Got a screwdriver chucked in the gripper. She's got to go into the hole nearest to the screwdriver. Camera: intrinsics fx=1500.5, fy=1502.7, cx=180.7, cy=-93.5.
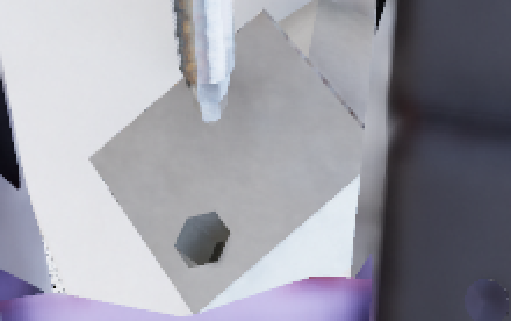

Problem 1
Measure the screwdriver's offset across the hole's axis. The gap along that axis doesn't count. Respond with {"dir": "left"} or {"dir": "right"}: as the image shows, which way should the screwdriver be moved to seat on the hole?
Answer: {"dir": "left"}
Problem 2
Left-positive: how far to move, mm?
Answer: 9.0 mm
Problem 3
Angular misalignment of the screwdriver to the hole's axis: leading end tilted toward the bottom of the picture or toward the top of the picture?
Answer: down
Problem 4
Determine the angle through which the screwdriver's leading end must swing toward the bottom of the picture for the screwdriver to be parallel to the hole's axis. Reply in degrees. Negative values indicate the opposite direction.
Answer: -2
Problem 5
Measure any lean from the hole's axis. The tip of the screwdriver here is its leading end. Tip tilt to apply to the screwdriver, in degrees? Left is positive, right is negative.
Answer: -20°
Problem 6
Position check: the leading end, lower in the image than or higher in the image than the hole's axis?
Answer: higher
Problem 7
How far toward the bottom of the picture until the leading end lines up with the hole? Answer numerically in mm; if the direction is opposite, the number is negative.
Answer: 13.2
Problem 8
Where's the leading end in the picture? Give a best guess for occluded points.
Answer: (211, 121)
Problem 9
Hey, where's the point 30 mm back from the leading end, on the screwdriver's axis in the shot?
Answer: (203, 31)
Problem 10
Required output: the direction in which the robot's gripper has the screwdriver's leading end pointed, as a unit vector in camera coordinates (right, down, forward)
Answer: [0.06, 0.55, 0.83]
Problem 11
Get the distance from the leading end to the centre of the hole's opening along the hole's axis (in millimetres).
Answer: 17.0 mm
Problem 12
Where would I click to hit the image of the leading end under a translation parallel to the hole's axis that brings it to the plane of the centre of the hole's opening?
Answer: (249, 158)
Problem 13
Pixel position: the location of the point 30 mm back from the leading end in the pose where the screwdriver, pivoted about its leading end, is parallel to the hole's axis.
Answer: (133, 44)
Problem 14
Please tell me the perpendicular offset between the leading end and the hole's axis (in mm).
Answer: 16.0 mm
